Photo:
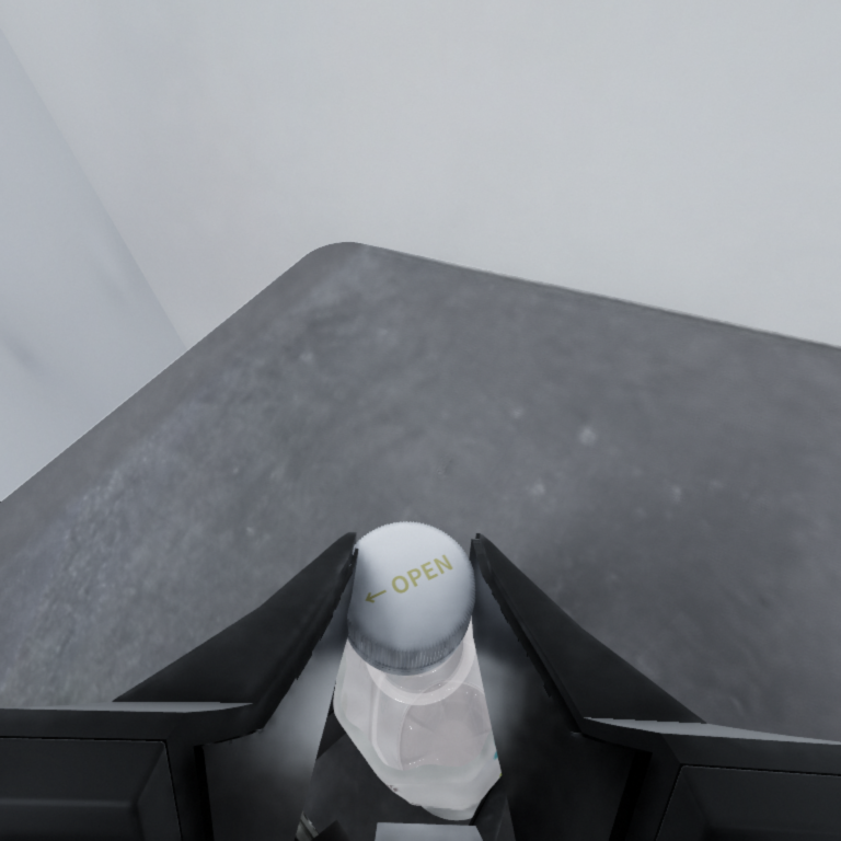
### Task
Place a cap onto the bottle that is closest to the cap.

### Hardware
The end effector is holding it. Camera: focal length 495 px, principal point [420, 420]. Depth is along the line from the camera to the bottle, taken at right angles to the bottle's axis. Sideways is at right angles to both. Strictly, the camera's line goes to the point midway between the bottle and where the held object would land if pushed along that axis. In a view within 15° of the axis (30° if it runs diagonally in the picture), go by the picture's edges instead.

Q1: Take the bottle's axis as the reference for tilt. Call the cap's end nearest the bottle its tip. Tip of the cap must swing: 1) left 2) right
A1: 2
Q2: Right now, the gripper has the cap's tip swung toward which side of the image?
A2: Left
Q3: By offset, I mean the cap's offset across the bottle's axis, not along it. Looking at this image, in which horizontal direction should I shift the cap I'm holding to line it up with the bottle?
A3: To the right.
